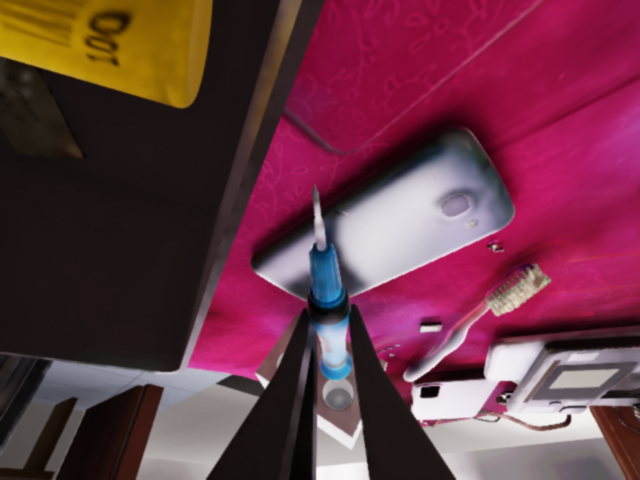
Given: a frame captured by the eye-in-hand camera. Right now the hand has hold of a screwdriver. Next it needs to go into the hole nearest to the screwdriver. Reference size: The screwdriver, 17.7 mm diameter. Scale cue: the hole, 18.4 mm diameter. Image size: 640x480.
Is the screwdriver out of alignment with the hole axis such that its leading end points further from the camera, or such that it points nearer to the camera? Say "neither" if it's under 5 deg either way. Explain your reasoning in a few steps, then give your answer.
Leading end at [335, 363]
50 mm back along its center line: [330, 320]
If it were straight, that would be at [332, 319]
The difference has a component of 0.8 px nearer to the camera
At about 2.21 px/mm, that's 0.8 / 2.21 = 0.4 mm
Its back end leans asin(0.4 / 50) = 0° that way
Answer: neither

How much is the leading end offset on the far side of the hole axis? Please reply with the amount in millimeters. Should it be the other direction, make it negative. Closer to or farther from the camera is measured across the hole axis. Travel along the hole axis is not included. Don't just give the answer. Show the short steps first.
Leading end at [335, 363], hole at [338, 392]
Gap along the axis ≈ 31.7 mm
Pushed straight in, it lands at [337, 382]
Its miss has a component of 10.0 px further from the camera
Scale that way ≈ 1.76 px/mm
Offset = 10.0 / 1.76 = 5.7 mm
Answer: +5.7

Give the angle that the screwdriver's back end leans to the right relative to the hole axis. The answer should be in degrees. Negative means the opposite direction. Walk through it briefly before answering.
Leading end at [335, 363]
50 mm back along its center line: [330, 320]
If it were straight, that would be at [332, 319]
The difference has a component of 2.3 px to the left
At about 2.41 px/mm, that's 2.3 / 2.41 = 1.0 mm
Its back end leans asin(1.0 / 50) = 1° that way, so its leading end points to the right
Answer: -1

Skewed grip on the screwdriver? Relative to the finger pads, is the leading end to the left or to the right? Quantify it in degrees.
Left, 3 deg
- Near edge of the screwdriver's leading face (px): [336, 381]
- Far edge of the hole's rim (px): [336, 376]
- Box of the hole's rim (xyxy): [322, 376, 353, 409]
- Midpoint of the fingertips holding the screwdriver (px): [331, 312]
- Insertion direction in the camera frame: [0.06, 0.67, 0.74]
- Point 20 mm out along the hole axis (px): [337, 381]
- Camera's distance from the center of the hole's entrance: 20.8 cm
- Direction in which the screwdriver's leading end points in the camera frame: [0.08, 0.66, 0.75]
